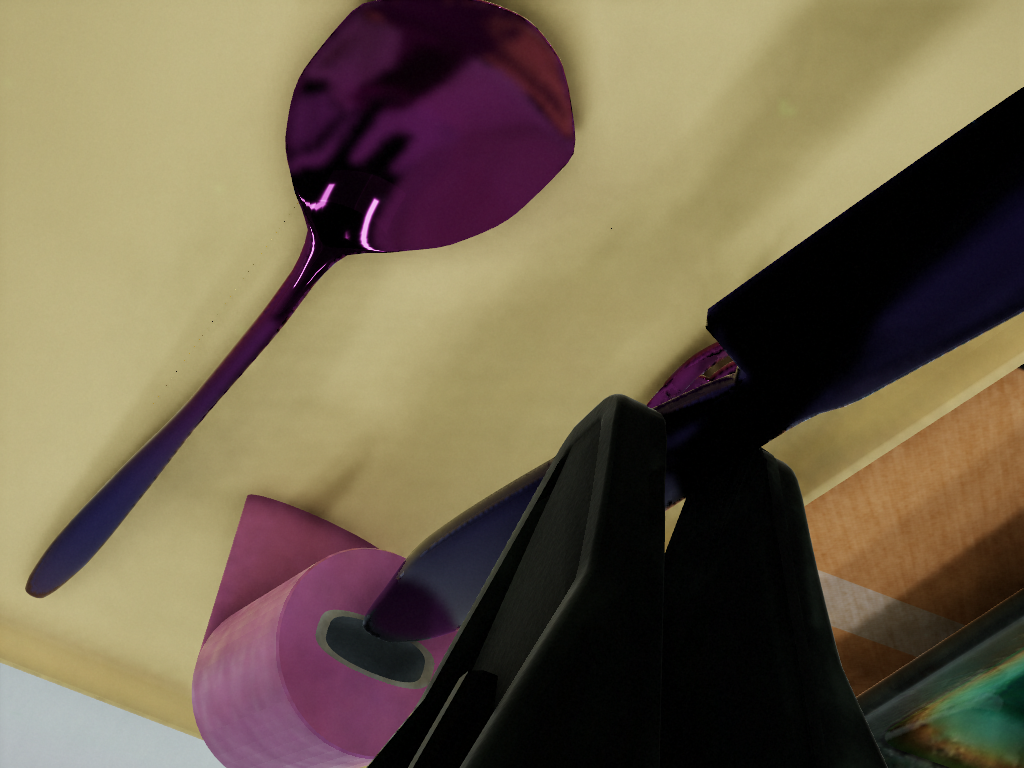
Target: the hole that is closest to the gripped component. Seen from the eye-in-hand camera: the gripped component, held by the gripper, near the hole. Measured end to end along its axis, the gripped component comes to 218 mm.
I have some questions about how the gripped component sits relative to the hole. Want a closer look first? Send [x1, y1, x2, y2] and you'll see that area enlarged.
[240, 408, 600, 768]
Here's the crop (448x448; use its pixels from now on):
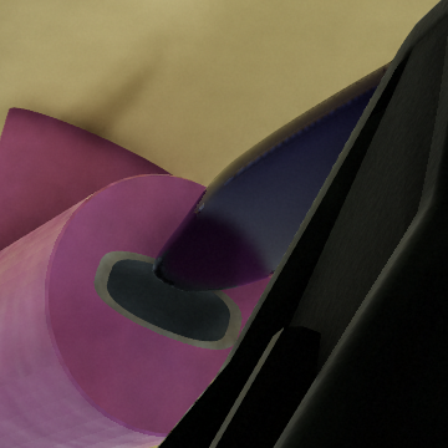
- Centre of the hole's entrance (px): (169, 300)
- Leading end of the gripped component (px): (173, 277)
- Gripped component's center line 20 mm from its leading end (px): (231, 240)
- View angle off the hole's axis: 28°
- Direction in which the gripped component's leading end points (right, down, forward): [-0.46, 0.39, 0.80]
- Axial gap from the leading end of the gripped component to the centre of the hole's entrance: 5.2 mm
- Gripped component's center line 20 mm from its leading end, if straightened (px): (242, 244)
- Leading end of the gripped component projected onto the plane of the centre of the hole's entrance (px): (156, 284)
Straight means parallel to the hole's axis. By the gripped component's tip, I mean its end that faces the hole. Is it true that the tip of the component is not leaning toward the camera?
Yes
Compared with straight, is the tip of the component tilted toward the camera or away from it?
The tip is tilted 4° away from the camera.
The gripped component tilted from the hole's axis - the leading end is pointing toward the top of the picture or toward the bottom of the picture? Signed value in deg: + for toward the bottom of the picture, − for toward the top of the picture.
3
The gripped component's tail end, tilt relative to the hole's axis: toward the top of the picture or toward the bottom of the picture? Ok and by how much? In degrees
3° up
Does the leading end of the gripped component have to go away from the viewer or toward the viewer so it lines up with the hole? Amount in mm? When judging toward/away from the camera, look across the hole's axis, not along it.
0.9 mm away
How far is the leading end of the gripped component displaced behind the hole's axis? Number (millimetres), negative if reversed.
-0.9
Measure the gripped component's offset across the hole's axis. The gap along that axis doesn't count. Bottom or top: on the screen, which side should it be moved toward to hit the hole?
bottom
